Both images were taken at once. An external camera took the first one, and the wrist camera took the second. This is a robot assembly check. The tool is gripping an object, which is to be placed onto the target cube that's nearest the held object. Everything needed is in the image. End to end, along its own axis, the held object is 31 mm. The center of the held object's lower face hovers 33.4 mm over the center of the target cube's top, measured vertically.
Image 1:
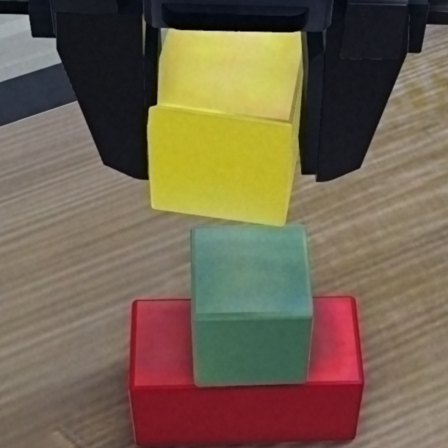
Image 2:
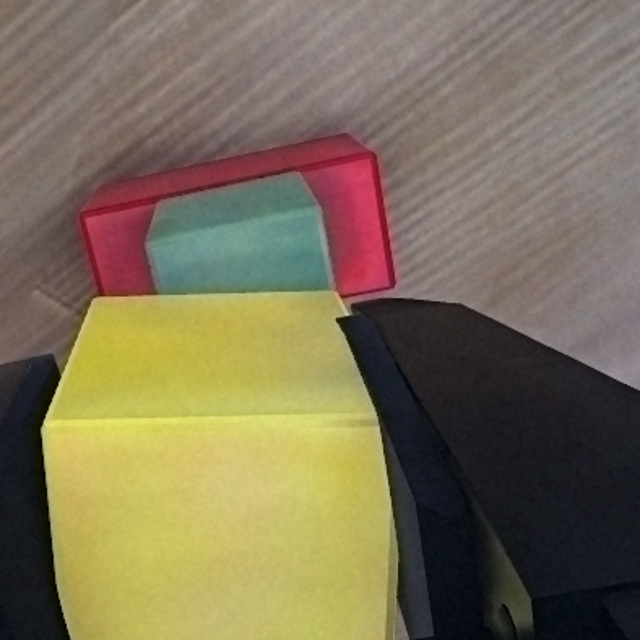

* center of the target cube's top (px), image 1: [250, 268]
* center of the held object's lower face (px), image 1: [228, 170]
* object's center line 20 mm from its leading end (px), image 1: [230, 103]
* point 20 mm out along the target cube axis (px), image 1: [252, 214]
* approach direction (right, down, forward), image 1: [-0.07, 0.61, 0.79]
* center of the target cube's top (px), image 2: [249, 306]
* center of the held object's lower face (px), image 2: [217, 403]
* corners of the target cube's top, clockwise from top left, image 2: [141, 240], [321, 202], [352, 369], [182, 402]
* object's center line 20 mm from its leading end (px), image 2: [222, 500]
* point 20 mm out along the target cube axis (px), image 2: [255, 357]
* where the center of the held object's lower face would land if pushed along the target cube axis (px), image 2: [216, 307]
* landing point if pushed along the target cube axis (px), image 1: [228, 265]
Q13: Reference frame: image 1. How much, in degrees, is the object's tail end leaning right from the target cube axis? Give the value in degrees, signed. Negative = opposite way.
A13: 1
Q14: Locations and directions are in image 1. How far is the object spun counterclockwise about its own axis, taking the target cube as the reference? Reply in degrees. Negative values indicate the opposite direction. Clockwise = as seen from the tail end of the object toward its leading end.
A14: -11
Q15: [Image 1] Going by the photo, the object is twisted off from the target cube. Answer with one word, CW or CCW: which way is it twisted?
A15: CW
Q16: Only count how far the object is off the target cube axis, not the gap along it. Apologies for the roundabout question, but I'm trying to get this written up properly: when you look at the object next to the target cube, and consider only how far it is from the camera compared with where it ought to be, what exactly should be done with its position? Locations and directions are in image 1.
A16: Move it closer to the camera
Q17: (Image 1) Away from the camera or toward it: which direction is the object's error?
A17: Away from the camera.
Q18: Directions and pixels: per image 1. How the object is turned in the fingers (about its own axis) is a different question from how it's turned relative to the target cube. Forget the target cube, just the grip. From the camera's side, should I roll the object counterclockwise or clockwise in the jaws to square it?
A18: counterclockwise
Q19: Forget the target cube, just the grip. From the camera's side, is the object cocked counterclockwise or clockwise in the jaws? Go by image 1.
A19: clockwise
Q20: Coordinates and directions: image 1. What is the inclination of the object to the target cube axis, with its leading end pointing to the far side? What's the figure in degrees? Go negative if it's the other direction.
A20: 0
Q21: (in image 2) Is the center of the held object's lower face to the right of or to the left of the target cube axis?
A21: left
